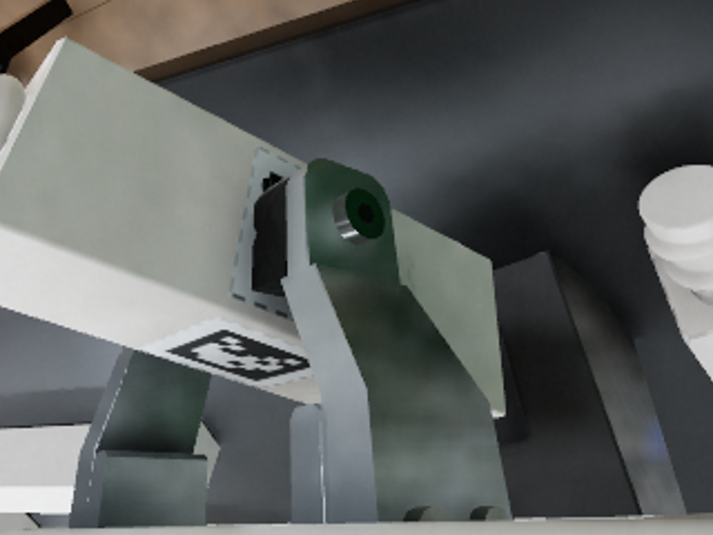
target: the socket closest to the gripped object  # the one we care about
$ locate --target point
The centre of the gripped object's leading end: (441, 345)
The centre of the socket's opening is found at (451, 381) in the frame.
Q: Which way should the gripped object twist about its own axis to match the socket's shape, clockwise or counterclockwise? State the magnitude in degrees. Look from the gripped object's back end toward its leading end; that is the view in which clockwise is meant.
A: counterclockwise, 8°
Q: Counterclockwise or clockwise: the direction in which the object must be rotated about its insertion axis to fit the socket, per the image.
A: counterclockwise
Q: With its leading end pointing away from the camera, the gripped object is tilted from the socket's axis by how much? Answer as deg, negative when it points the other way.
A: -13
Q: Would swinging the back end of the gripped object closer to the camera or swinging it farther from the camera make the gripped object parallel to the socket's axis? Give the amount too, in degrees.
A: closer, 13°
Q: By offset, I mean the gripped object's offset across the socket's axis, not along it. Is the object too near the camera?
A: Yes
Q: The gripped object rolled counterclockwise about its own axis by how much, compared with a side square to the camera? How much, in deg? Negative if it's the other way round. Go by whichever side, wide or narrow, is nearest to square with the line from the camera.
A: 26
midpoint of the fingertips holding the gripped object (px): (244, 227)
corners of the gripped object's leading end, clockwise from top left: (391, 293), (493, 259), (508, 417), (389, 431)
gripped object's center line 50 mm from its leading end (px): (256, 268)
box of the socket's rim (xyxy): [389, 300, 530, 465]
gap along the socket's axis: 3.0 cm
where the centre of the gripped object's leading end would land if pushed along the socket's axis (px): (502, 375)
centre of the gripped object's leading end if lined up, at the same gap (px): (387, 353)
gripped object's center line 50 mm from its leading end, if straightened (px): (293, 273)
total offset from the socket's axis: 1.4 cm
